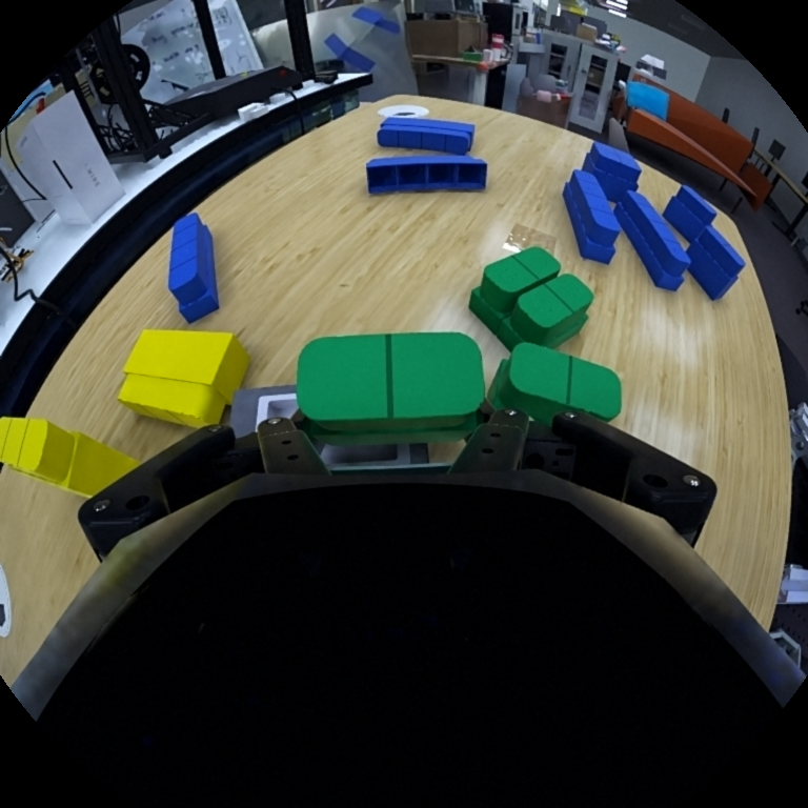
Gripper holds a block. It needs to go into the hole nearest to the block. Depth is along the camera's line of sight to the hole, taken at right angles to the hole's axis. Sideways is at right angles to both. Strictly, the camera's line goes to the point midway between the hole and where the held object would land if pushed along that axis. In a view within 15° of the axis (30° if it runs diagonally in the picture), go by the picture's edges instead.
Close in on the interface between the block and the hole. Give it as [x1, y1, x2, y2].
[180, 290, 580, 690]
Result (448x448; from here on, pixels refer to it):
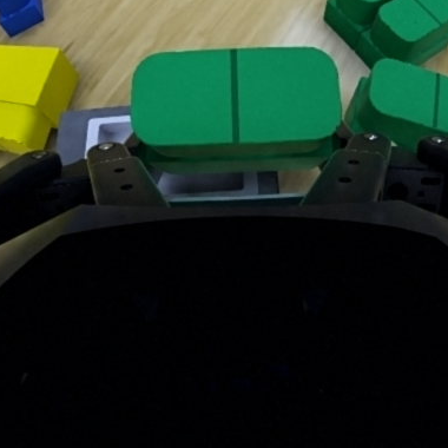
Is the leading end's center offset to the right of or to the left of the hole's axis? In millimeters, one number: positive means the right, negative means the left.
33.5
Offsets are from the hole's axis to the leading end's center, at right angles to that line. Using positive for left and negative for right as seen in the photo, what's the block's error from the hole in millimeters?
-33.5 mm
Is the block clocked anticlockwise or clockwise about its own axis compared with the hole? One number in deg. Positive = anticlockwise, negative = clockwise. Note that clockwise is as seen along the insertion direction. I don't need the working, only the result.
-2
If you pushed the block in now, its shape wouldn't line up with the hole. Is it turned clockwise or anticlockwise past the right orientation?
It's turned clockwise past it.
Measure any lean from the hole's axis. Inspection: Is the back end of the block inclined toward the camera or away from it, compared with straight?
The back end is inclined 11° toward the camera.
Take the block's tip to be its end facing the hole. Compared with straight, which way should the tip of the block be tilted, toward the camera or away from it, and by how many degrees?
Toward the camera, 11°
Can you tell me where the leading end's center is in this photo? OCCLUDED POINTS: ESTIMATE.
[240, 136]
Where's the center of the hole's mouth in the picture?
[165, 155]
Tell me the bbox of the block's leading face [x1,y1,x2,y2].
[167, 98, 315, 174]
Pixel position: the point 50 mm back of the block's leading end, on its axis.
[235, 102]
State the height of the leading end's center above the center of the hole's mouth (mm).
6.4 mm
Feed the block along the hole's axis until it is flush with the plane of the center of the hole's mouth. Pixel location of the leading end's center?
[240, 141]
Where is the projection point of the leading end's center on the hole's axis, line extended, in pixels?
[162, 149]
